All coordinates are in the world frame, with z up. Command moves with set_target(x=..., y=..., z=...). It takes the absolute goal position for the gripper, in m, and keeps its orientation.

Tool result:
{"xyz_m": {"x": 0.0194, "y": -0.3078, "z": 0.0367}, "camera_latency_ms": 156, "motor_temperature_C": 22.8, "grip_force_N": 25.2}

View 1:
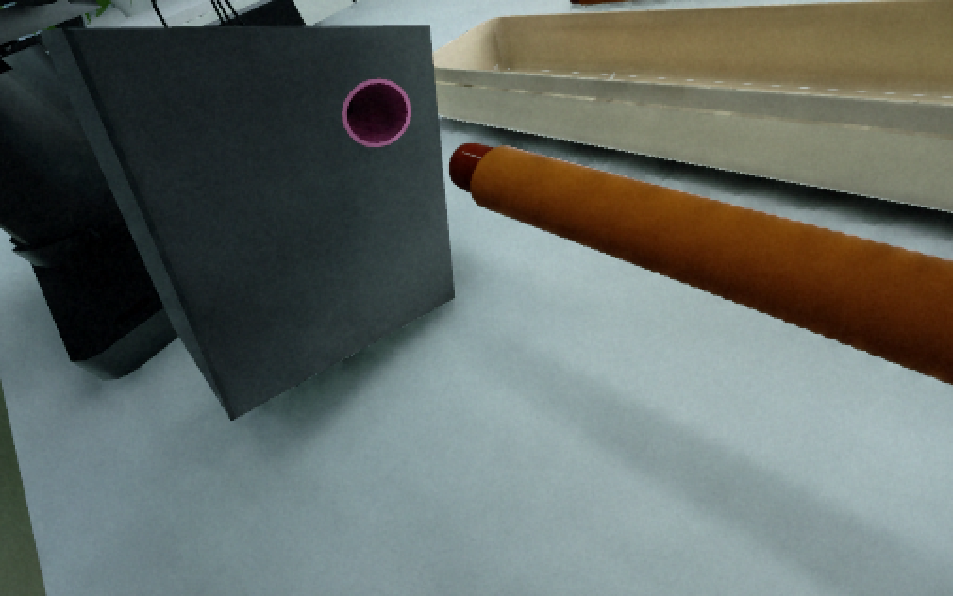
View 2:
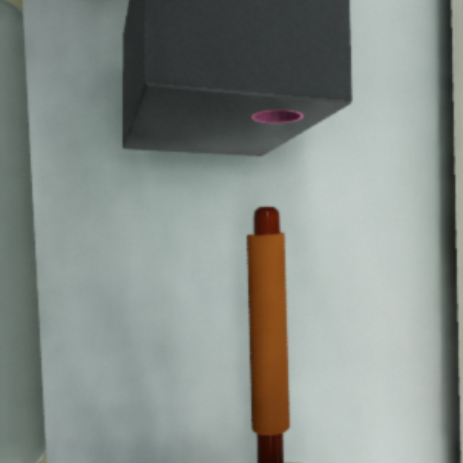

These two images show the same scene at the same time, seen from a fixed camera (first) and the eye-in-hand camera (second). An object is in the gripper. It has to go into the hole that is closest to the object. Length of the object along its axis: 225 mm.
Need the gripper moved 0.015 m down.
set_target(x=0.0194, y=-0.3078, z=0.0217)
